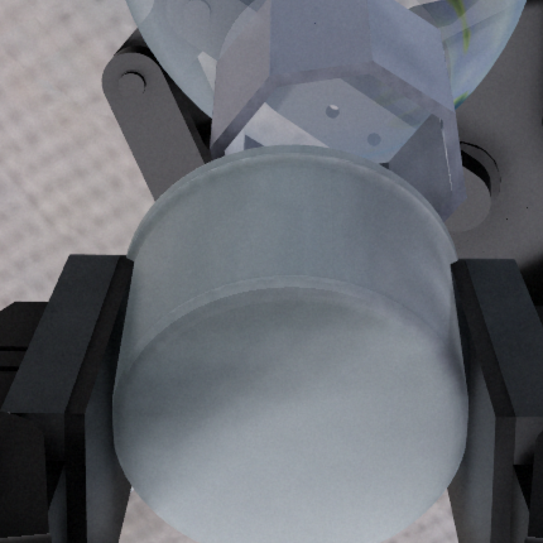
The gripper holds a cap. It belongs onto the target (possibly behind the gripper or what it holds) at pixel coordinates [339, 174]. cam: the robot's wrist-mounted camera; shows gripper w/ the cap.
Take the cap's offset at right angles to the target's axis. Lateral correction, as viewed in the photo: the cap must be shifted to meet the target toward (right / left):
Right
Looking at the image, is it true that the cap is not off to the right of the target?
Yes
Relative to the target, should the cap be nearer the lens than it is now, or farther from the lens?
Nearer
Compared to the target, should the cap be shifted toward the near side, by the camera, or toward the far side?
Toward the near side, 8.6 mm.
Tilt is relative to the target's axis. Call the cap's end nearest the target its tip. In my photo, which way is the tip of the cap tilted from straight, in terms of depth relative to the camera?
Away from the camera
